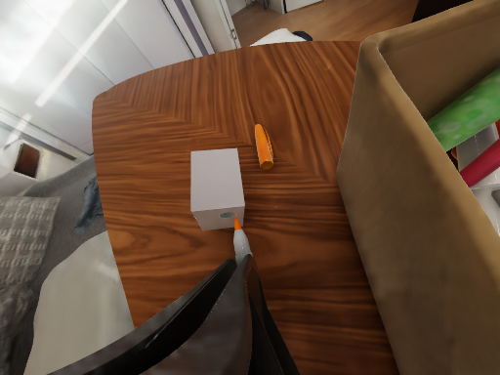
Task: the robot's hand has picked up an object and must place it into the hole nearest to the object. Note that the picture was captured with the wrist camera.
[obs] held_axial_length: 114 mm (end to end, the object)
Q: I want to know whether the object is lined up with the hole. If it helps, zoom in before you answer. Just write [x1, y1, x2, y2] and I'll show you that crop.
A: [180, 190, 280, 290]
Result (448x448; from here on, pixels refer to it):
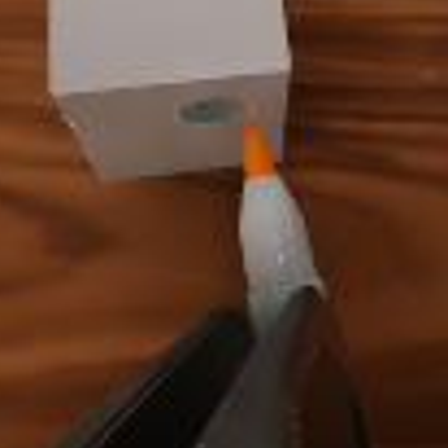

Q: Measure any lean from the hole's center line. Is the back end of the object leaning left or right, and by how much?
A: Right, 5.6°

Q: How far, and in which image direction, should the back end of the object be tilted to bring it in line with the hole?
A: 5.6° to the left

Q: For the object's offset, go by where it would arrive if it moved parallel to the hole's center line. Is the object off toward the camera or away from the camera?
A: toward the camera

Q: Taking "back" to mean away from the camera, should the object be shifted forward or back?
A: back

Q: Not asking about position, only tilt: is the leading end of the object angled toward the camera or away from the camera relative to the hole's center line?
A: Toward

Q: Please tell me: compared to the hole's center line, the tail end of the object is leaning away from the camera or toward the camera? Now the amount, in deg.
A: Away, 13.5°

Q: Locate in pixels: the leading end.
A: (248, 117)

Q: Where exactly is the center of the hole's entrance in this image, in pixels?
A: (213, 111)

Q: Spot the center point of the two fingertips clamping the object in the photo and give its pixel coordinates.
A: (273, 313)

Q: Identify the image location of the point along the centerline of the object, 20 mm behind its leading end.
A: (275, 247)

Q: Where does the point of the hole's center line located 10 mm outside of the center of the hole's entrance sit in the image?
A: (219, 172)

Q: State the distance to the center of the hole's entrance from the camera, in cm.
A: 14.2 cm

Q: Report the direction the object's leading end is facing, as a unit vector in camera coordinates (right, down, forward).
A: [-0.22, -0.95, 0.22]

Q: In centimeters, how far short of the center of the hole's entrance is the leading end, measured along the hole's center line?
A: 0.3 cm

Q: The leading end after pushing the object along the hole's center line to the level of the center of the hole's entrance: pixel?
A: (247, 99)

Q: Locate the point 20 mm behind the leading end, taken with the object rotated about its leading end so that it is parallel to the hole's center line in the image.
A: (262, 247)
